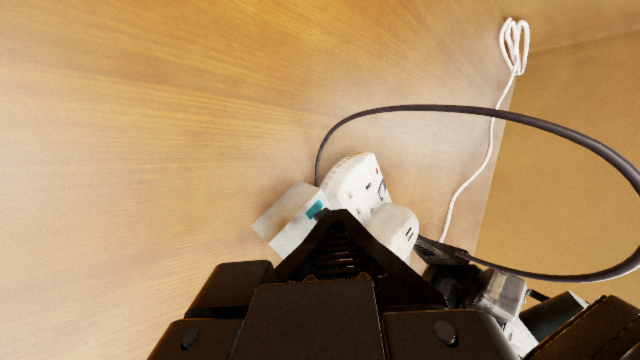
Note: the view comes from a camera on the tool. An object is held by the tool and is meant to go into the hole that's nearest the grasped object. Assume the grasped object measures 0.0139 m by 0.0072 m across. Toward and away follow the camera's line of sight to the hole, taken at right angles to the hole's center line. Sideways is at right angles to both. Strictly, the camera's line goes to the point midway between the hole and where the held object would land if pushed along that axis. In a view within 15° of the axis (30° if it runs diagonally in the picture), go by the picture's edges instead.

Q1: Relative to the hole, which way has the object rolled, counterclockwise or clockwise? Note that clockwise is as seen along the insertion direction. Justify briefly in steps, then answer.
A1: Across its leading end, its midline runs from (313, 217) to (326, 209)
Matched to the hole, that would run from (314, 219) to (326, 207)
So it's rolled about 16° clockwise
So: clockwise

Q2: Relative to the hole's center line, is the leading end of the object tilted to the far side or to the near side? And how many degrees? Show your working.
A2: If it were straight, the object would be seen about 44° from end-on
It's seen about 44° from end-on
Its back end leans 44 - 44 = 0°
So: 0°

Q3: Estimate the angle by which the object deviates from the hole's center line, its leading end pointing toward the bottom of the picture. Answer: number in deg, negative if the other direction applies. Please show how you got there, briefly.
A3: Leading end at (320, 213)
10 mm back along its center line: (328, 219)
If it were straight, that would be at (329, 217)
The difference has a component of 1.4 px toward the bottom of the picture
At about 1.46 px/mm, that's 1.4 / 1.46 = 1.0 mm
Its back end leans asin(1.0 / 10) = 6° that way, so its leading end points toward the top of the picture
So: -6
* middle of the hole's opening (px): (314, 209)
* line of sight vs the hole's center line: 42°
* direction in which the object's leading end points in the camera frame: [-0.58, -0.27, 0.77]
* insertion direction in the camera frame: [-0.62, -0.19, 0.76]
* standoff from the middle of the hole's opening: 4.9 mm
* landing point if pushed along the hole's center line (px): (316, 211)
